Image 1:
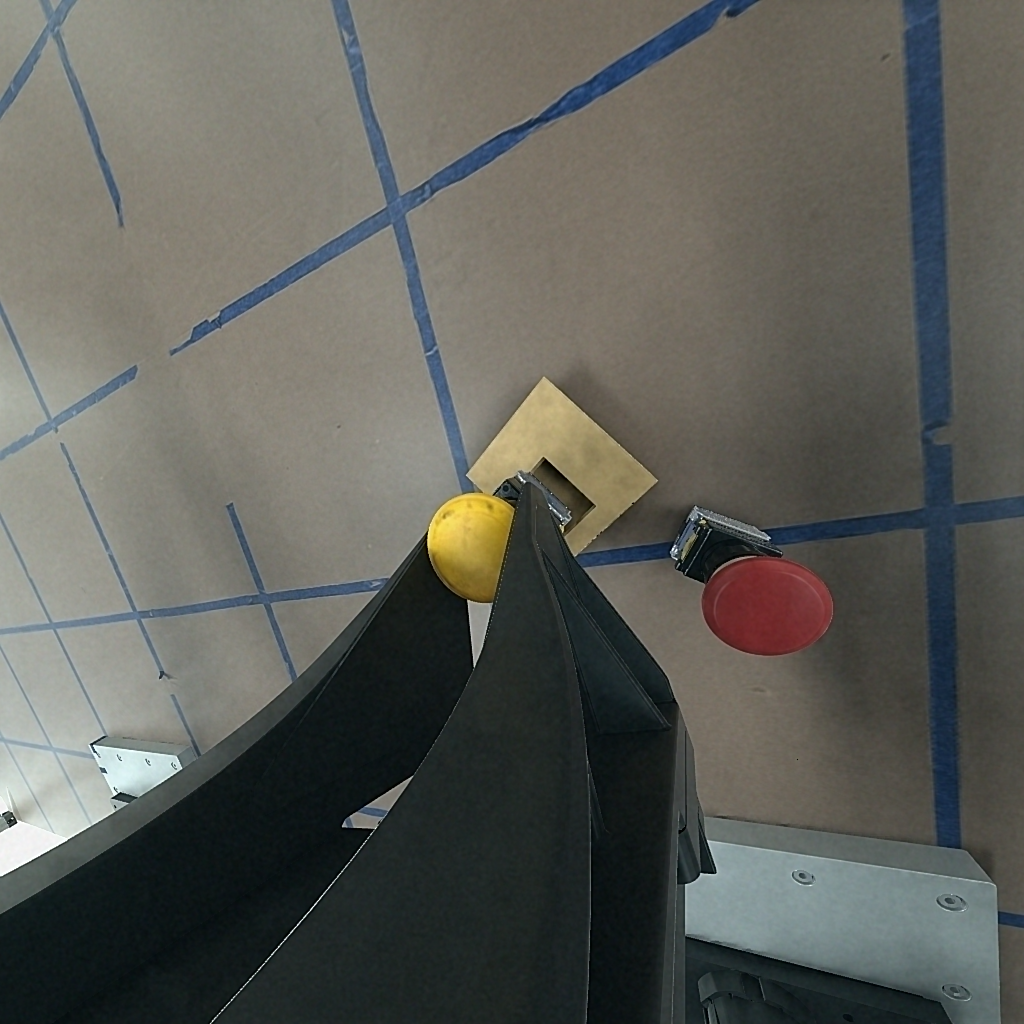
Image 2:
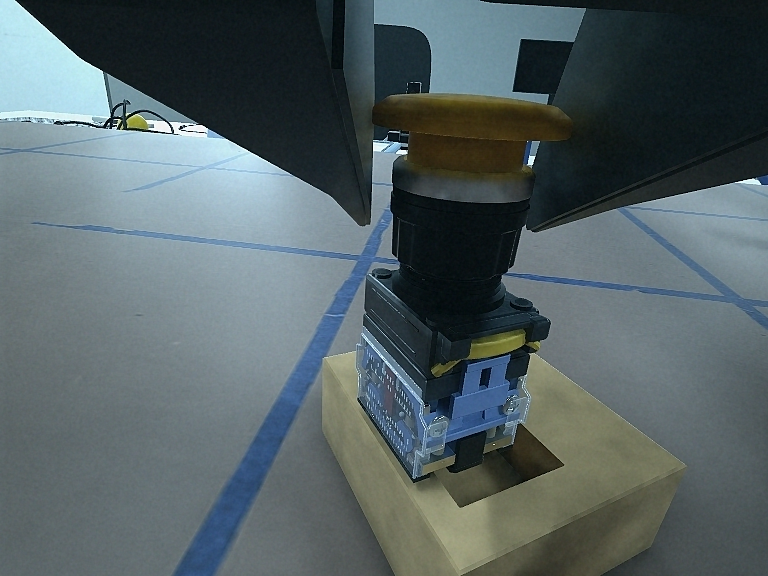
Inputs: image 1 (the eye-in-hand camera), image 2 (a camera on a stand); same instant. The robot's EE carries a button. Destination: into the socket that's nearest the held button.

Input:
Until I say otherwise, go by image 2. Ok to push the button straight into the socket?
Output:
Not yet. Shift the button 0.0096 m right and 0.0028 m away from the camera. Then push it straight in.
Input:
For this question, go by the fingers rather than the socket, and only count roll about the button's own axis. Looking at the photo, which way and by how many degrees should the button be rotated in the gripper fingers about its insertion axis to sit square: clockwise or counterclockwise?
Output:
clockwise, 24.7°
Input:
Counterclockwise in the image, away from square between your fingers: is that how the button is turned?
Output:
Yes
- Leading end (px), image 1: (533,509)
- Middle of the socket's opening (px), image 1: (550,501)
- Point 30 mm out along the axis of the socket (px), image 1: (537,513)
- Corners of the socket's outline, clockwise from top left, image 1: (543,456), (596,506), (556,544), (507,497)
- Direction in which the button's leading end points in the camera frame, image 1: [0.31, -0.19, 0.93]
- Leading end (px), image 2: (430,423)
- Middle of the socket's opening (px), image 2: (466,430)
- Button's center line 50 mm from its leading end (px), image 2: (453,241)
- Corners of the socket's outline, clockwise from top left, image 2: (382,400), (471,377), (565,465), (459,508)
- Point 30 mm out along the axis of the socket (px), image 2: (484,333)
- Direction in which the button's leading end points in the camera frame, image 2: [-0.06, 0.91, 0.40]
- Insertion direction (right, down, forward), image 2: [-0.06, 0.91, 0.42]
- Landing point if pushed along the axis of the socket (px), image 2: (429,430)
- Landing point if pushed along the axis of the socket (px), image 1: (534,508)
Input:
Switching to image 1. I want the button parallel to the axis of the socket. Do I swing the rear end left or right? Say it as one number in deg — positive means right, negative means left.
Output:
0.5
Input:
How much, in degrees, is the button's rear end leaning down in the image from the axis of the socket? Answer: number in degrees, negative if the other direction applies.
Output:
-1.3
